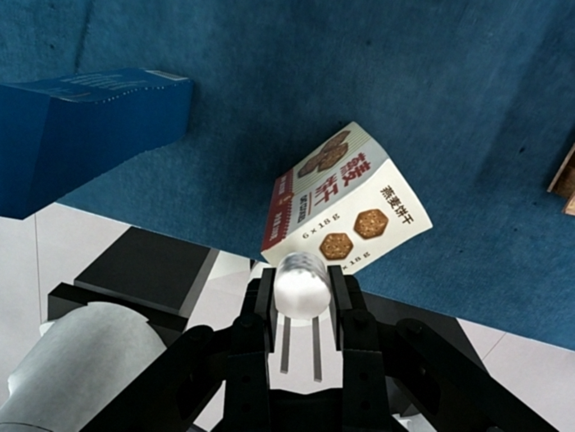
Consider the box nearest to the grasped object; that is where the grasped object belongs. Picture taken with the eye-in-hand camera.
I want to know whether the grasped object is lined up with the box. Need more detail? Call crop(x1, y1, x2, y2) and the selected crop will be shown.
crop(240, 150, 410, 320)
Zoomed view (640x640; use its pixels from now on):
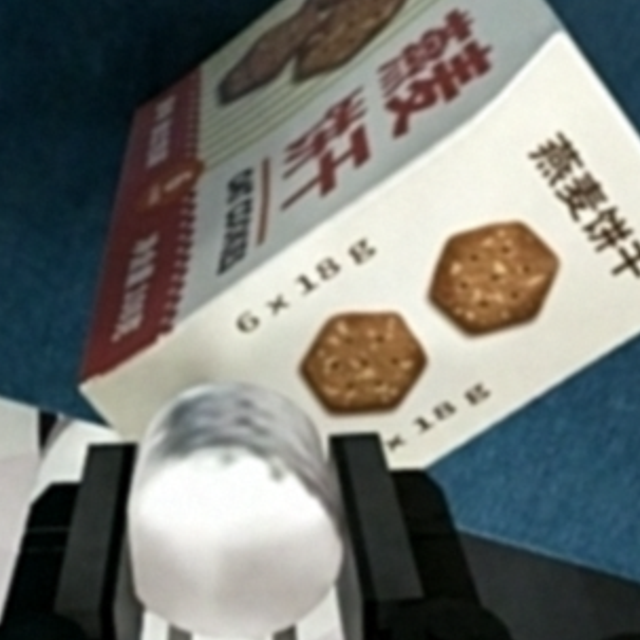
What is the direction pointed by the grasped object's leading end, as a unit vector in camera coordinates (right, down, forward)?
[0.06, -0.43, 0.90]
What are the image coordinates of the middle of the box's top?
(329, 388)
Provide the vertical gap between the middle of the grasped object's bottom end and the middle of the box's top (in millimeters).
30.6
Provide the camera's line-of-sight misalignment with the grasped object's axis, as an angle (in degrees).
35
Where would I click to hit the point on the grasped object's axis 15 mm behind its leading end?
(230, 525)
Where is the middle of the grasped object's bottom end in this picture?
(233, 456)
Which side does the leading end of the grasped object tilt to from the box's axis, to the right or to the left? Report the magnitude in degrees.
1 degree right
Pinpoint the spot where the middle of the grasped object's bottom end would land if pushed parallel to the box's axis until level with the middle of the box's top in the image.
(234, 346)
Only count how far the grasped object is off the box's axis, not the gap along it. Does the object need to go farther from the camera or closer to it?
Farther from the camera, by 8.9 mm.
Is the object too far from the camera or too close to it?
Too close to the camera, by 8.9 mm.
